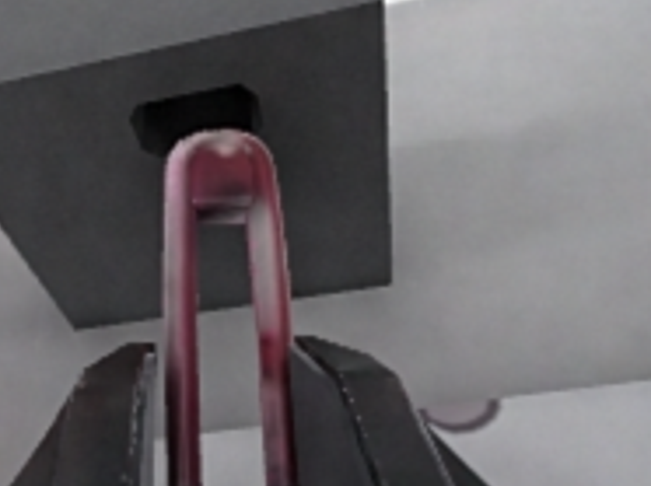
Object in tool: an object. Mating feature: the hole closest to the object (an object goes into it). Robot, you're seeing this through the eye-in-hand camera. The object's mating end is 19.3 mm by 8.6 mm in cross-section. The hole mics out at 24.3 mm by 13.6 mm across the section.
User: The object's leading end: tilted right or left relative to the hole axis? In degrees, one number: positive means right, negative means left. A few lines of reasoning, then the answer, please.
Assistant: Leading end at x=219, y=138
50 mm back along its center line: x=230, y=411
If it were straight, that would be at x=227, y=385
The difference has a component of 3.2 px right
At about 6.98 px/mm, that's 3.2 / 6.98 = 0.5 mm
Its tail end leans asin(0.5 / 50) = 1° that way, so its leading end points left
Answer: -1
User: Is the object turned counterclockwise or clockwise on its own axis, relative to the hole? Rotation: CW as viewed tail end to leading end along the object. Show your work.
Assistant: Across its leading end, its midline runs from x=188, y=138 to x=250, y=137
Matched to the hole, that would run from x=189, y=143 to x=250, y=133
So it's rolled about 13° clockwise
Answer: Clockwise
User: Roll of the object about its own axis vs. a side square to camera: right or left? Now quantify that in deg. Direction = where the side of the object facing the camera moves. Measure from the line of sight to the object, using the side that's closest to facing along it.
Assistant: Right, 3 degrees
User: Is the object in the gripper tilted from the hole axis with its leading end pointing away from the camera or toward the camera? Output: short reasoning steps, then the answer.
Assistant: Leading end at x=219, y=138
50 mm back along its center line: x=230, y=411
If it were straight, that would be at x=227, y=385
The difference has a component of 31.6 px away from the camera
At about 3.22 px/mm, that's 31.6 / 3.22 = 9.8 mm
Its tail end leans asin(9.8 / 50) = 11° that way, so its leading end points toward the camera
Answer: Toward
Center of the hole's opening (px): x=196, y=122
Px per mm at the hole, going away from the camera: 4.2
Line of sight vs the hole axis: 40 degrees
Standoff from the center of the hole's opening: 7.6 mm
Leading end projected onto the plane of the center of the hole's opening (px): x=218, y=110
